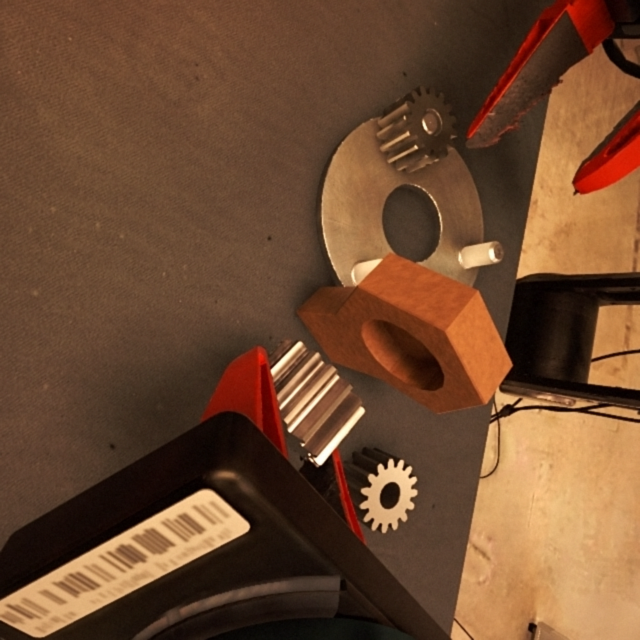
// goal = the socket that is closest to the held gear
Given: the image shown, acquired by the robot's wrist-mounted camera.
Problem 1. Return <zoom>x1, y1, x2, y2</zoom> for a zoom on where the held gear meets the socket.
<zoom>220, 140, 530, 450</zoom>
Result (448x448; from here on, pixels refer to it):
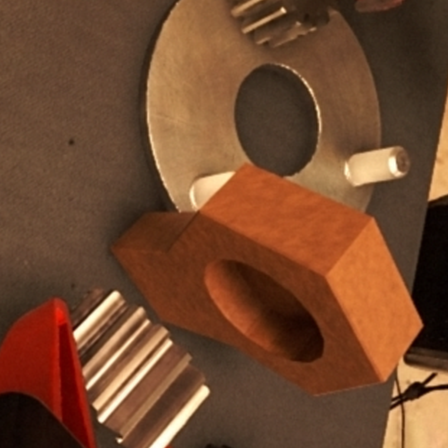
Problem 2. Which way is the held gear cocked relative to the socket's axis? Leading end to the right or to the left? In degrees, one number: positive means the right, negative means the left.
0
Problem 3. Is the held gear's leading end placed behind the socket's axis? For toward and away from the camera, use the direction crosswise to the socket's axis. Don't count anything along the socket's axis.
No
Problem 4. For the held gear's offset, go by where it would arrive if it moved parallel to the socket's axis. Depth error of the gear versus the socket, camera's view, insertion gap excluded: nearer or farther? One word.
nearer
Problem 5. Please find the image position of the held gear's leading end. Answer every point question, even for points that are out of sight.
[147, 342]
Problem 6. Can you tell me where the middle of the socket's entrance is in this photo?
[260, 312]
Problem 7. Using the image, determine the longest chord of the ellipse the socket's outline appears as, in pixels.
144 px
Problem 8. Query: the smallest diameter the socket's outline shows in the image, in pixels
62 px
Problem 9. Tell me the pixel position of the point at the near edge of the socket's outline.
[286, 288]
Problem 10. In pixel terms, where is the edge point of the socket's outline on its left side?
[206, 265]
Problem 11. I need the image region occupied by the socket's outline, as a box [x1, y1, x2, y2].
[204, 258, 324, 362]
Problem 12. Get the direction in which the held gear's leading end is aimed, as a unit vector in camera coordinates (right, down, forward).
[0.65, -0.66, 0.37]
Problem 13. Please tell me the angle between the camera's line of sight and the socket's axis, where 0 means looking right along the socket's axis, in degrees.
64°
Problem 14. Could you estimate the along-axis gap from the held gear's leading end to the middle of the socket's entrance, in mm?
34.5 mm
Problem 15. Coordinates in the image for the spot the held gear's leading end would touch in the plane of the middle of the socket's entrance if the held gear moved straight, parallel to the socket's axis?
[224, 258]
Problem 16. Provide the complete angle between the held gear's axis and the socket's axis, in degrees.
0°
